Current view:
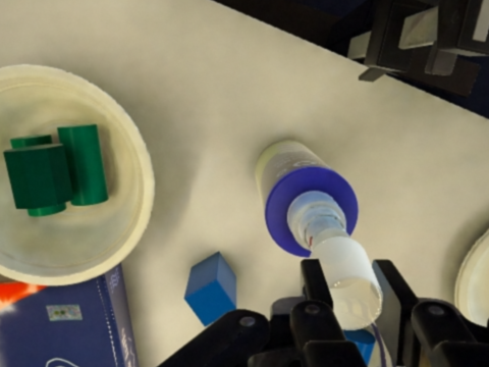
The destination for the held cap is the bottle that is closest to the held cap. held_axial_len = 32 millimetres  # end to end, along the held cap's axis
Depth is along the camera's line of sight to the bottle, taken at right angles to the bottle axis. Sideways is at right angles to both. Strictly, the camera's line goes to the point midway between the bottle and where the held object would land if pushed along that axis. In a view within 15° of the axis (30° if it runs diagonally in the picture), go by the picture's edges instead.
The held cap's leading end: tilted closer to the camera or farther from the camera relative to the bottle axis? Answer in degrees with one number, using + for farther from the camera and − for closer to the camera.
-2

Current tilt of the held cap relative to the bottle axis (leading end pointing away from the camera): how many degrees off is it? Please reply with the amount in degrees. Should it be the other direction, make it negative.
-2

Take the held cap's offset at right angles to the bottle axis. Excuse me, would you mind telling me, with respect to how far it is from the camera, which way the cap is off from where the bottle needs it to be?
Too far from the camera

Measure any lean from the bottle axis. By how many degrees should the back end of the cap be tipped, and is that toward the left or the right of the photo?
4°, toward the right.
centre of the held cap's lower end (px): (337, 264)
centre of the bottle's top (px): (332, 246)
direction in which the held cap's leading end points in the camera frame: [0.01, -0.33, 0.94]
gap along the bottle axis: 9 mm
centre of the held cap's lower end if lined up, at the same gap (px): (336, 254)
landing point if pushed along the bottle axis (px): (333, 256)
